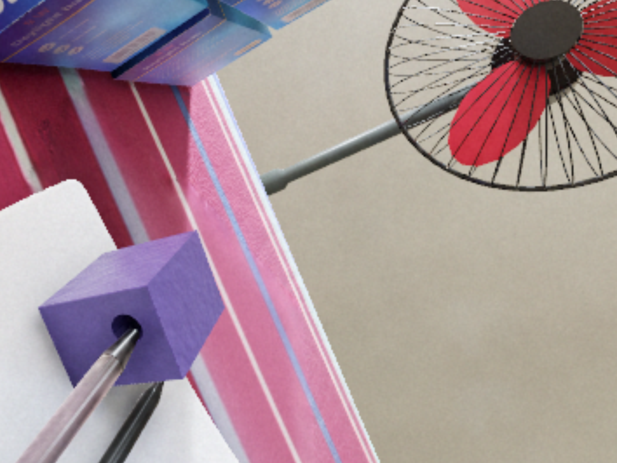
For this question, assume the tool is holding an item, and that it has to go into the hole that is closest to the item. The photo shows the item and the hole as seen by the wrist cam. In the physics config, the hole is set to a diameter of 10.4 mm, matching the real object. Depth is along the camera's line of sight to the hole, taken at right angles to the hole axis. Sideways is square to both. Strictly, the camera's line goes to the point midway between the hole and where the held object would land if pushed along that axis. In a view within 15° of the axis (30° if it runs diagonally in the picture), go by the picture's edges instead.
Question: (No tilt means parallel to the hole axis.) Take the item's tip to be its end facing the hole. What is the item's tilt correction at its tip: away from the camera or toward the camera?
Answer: The tip needs 4° away from the camera.
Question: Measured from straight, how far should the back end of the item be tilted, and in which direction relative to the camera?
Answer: 4°, toward the camera
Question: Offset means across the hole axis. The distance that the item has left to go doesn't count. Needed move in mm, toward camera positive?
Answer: -2.0 mm
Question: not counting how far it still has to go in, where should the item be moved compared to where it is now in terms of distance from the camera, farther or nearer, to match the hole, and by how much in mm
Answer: farther, 2.0 mm
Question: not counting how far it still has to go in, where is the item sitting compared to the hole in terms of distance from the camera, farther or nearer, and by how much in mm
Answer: nearer, 2.0 mm
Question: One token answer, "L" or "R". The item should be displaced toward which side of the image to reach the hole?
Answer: L
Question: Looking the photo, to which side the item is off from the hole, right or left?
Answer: Right
